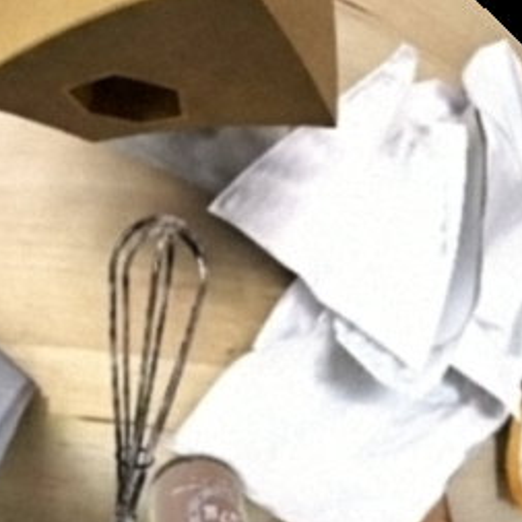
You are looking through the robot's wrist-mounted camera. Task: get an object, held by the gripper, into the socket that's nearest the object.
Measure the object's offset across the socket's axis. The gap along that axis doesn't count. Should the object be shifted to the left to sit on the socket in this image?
Yes

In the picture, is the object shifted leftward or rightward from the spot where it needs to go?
It's shifted rightward.

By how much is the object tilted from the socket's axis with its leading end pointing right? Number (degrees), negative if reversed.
-1

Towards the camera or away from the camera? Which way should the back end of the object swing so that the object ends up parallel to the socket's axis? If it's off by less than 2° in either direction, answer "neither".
Towards

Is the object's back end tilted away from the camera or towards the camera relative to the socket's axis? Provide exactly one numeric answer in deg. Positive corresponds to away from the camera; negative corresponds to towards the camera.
6

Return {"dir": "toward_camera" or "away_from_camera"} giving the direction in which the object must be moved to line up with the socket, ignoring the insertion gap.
{"dir": "away_from_camera"}

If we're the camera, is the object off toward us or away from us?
toward us

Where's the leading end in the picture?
(168, 215)

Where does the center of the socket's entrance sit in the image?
(127, 101)

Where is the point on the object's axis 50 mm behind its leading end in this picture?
(132, 462)

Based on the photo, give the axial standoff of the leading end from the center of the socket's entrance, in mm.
24 mm

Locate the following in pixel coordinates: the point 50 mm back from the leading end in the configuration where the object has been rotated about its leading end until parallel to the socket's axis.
(130, 474)

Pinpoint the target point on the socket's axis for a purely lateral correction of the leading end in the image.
(113, 212)

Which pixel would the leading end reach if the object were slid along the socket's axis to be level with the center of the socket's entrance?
(182, 98)
